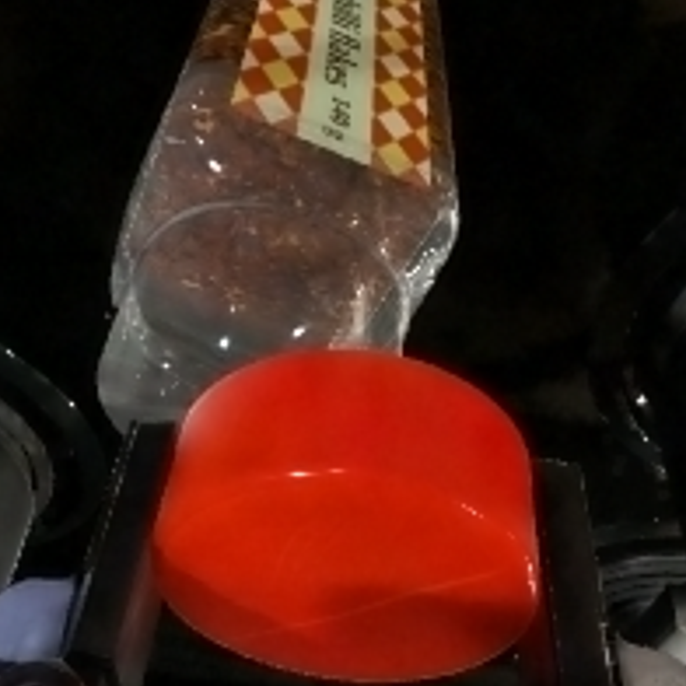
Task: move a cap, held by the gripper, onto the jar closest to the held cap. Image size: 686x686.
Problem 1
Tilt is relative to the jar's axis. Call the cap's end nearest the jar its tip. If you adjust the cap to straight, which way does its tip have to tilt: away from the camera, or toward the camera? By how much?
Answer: Toward the camera, 3.9 degrees
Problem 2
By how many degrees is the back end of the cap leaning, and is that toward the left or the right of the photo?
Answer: 1.9°, toward the left.
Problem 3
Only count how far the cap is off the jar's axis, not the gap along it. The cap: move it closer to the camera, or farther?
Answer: Closer
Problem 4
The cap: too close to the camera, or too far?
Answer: Too far
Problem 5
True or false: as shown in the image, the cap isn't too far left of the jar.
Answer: True
